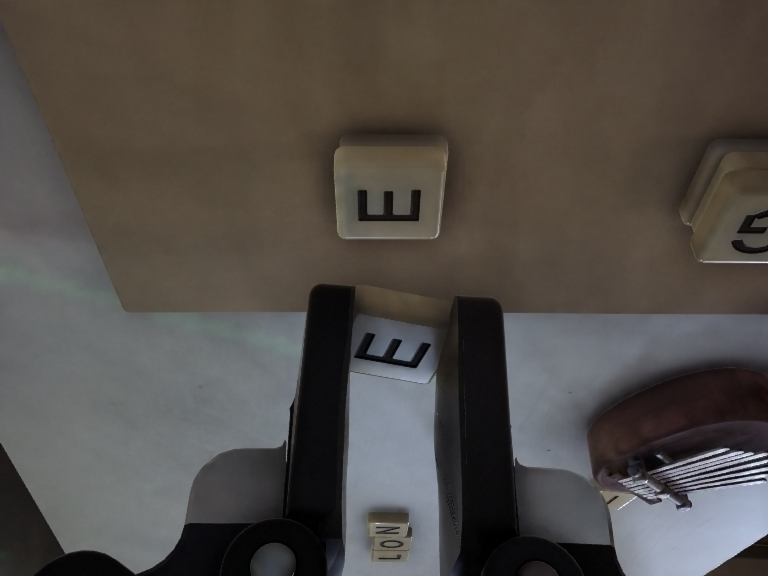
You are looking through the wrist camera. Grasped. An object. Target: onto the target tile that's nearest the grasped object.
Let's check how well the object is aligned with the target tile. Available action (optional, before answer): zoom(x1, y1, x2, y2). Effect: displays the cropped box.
zoom(170, 80, 530, 440)
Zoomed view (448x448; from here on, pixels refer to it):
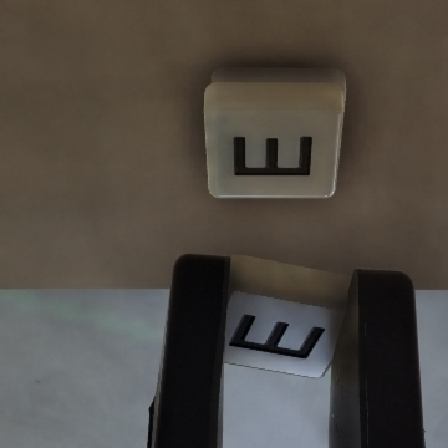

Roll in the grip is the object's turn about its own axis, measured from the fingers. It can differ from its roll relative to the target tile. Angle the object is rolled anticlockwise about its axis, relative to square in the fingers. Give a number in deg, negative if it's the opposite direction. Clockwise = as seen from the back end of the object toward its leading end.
-12

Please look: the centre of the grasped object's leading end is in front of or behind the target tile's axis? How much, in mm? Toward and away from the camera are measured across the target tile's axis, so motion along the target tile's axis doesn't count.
8 mm behind

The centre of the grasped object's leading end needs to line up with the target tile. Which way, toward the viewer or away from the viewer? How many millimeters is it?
8 mm toward

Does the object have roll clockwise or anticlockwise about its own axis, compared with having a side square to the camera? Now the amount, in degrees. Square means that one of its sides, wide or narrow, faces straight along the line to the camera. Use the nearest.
16° clockwise

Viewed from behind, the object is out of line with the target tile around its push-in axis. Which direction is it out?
Clockwise

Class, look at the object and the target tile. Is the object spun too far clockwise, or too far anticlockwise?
clockwise
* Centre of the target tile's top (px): [273, 156]
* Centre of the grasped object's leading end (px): [279, 305]
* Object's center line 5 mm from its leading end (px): [279, 336]
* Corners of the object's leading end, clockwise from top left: [229, 250], [371, 279], [323, 353], [195, 330]
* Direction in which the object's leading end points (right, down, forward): [0.03, -0.79, 0.61]
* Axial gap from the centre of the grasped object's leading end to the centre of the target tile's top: 21 mm
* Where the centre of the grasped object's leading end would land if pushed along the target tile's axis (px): [277, 193]
